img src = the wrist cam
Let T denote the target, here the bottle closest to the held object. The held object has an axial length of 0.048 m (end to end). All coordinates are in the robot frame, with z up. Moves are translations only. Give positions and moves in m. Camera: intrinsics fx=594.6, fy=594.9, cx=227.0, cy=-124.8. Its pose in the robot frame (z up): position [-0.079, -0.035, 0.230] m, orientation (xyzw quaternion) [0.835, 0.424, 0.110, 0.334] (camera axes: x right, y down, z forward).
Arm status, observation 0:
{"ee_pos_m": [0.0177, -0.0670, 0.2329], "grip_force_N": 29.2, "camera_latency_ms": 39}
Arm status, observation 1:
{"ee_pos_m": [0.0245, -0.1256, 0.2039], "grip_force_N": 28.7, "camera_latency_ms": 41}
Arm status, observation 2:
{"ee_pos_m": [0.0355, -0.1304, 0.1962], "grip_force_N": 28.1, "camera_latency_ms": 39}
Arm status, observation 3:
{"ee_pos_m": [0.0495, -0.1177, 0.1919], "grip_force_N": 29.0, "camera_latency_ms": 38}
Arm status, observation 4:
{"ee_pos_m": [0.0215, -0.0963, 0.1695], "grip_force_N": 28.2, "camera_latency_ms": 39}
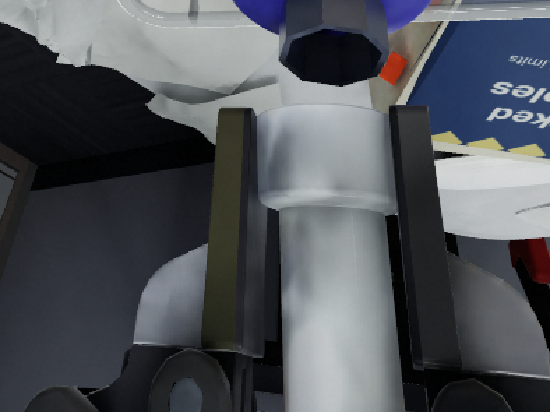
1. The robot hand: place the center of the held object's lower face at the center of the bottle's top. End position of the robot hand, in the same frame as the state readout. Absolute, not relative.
[0.0157, -0.0906, 0.1598]
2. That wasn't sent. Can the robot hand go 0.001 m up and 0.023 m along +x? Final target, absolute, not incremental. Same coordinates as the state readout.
[0.0445, -0.0963, 0.1705]
